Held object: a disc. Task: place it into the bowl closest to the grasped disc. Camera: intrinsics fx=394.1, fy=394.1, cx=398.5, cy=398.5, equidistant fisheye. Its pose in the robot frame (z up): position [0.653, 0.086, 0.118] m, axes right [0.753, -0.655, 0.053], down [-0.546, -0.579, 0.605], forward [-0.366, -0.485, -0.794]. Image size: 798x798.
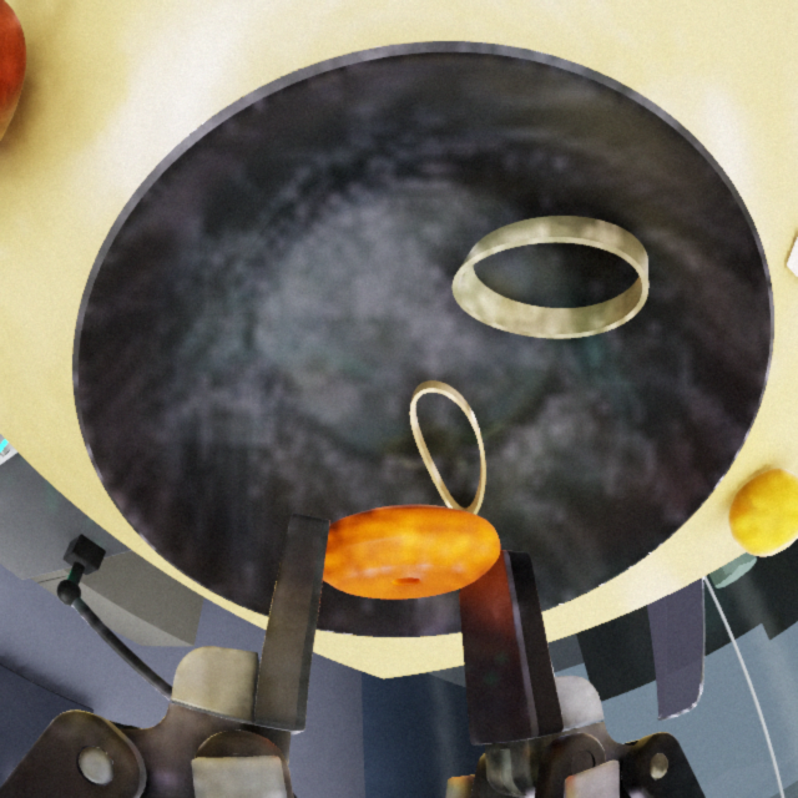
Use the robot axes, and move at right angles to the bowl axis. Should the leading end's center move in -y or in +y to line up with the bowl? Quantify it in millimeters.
7.4 mm -y
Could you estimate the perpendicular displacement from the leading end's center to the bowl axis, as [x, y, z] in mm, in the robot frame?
[10.1, -7.4, 0.0]
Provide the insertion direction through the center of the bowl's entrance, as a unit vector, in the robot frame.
[0.00, 0.00, -1.00]
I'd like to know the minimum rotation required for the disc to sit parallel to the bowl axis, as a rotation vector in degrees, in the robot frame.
[-8, 7, 0]
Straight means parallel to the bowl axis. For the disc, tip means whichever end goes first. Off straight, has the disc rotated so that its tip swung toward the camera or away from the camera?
Toward the camera
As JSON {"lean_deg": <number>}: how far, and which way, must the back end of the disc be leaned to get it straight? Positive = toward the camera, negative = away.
{"lean_deg": 10}
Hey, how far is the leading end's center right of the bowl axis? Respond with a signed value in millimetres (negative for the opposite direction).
-12.5
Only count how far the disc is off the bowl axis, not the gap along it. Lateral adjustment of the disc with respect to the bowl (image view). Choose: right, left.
Right
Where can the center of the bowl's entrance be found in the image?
(459, 510)
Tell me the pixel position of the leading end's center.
(404, 532)
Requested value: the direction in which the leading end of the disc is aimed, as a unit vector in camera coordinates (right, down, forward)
[-0.05, -0.74, 0.67]
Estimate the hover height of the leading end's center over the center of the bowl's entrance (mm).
4.1
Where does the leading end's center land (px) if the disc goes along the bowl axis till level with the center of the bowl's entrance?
(403, 516)
